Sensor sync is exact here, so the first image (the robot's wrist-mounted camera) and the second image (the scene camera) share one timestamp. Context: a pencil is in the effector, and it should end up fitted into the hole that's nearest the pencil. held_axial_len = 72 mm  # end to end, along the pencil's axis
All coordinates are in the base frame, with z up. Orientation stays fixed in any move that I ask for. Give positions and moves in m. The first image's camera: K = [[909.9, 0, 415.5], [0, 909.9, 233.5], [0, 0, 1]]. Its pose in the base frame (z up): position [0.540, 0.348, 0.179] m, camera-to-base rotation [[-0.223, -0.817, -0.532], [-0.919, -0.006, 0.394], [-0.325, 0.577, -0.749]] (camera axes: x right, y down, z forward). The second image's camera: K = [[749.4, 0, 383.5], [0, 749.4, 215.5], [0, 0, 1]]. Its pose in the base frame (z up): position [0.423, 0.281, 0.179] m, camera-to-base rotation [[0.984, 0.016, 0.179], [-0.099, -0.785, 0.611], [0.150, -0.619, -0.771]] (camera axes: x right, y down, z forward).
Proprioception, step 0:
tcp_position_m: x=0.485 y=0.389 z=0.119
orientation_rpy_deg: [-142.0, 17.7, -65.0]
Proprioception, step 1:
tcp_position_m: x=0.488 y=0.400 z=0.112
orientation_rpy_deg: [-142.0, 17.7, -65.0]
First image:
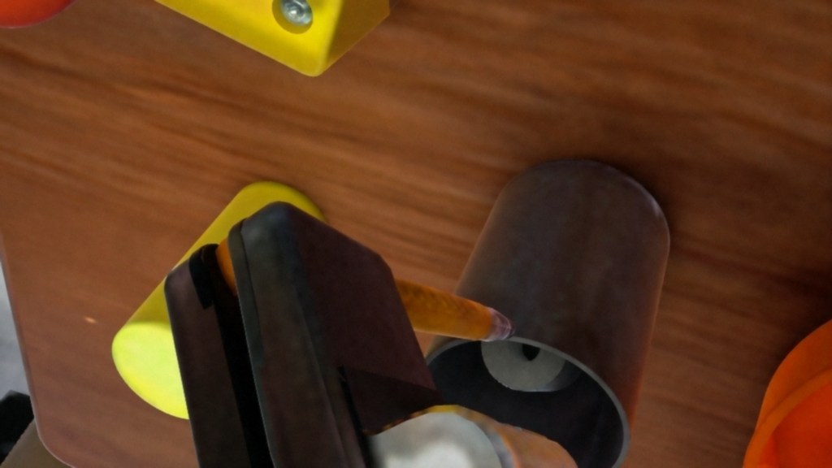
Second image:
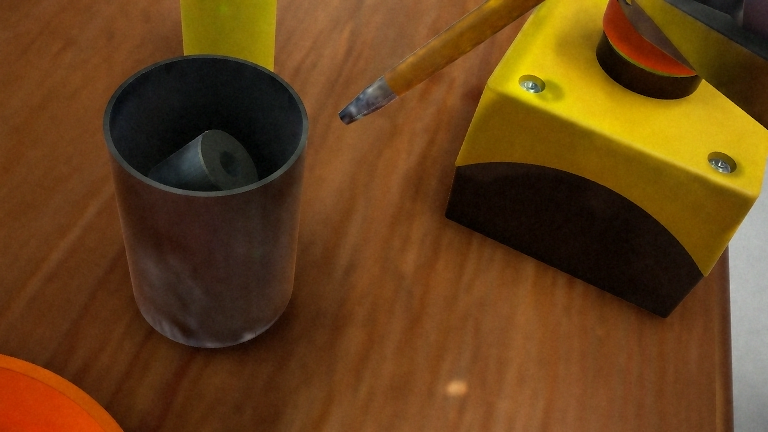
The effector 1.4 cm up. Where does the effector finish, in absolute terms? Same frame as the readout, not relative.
x=0.488 y=0.400 z=0.126
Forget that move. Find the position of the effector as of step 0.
x=0.485 y=0.389 z=0.119
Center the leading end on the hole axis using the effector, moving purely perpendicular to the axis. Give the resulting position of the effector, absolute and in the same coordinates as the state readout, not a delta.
x=0.487 y=0.406 z=0.113
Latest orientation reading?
[-142.0, 17.7, -65.0]
